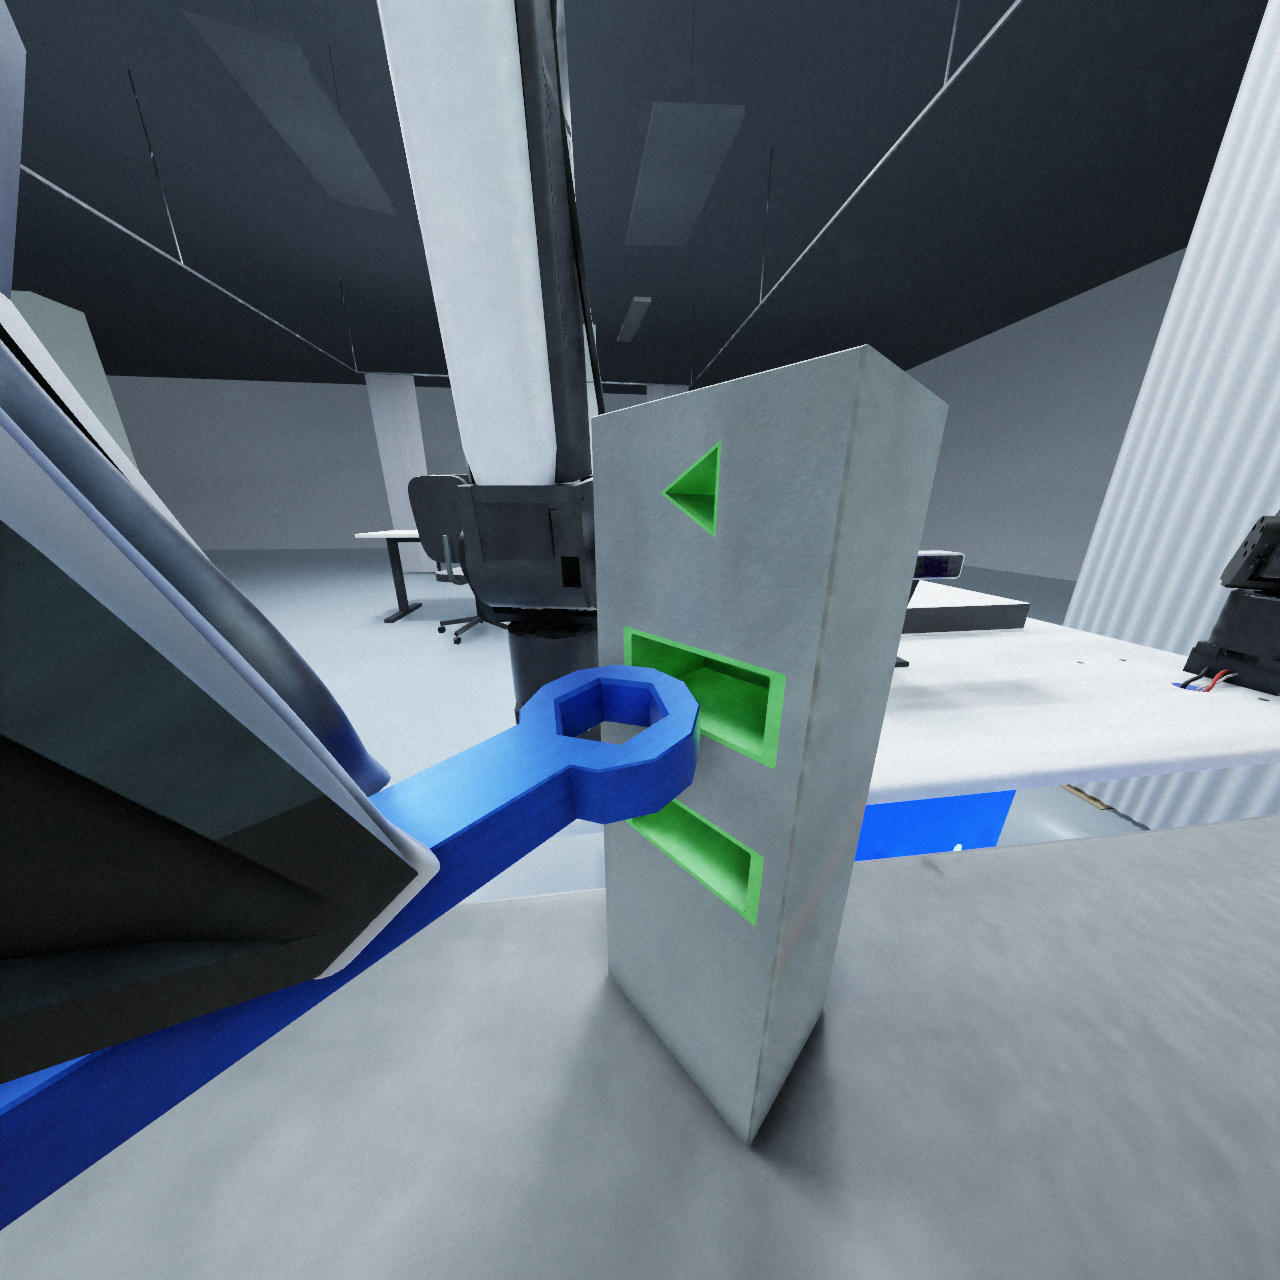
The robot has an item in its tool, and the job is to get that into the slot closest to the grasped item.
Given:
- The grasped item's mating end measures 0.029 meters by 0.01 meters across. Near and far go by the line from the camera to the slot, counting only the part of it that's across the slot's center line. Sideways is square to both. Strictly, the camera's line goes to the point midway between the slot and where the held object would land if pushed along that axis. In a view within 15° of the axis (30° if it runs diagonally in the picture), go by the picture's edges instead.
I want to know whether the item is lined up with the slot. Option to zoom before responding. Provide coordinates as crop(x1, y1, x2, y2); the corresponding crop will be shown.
crop(420, 590, 880, 1050)
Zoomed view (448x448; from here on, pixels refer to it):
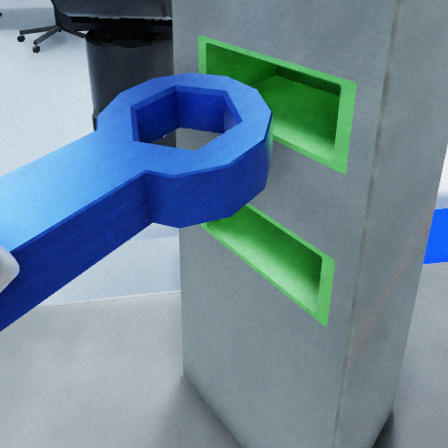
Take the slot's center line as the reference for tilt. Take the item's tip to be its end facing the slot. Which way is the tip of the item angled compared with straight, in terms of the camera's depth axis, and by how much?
Toward the camera, 4°
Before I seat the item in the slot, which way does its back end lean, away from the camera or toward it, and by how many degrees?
Away from the camera, by 4 degrees.
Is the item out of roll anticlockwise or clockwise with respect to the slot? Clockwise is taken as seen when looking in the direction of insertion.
clockwise
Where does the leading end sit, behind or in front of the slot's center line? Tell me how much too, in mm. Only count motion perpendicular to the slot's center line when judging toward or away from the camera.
behind, 0.2 mm
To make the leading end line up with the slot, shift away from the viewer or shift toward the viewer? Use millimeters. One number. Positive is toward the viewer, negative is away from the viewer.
0.2
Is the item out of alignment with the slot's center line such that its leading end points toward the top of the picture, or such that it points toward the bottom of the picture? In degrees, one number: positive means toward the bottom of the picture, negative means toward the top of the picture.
-5
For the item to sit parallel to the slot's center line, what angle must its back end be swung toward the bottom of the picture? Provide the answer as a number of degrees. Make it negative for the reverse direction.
-5
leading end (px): (242,104)
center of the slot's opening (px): (261,95)
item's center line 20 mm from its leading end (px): (160,152)
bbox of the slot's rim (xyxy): [205, 42, 341, 162]
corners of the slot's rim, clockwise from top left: (205,42), (341,84), (332,162), (206,102)
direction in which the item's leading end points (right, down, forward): [0.72, -0.31, 0.61]
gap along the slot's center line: 5.7 mm
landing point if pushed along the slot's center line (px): (261,96)
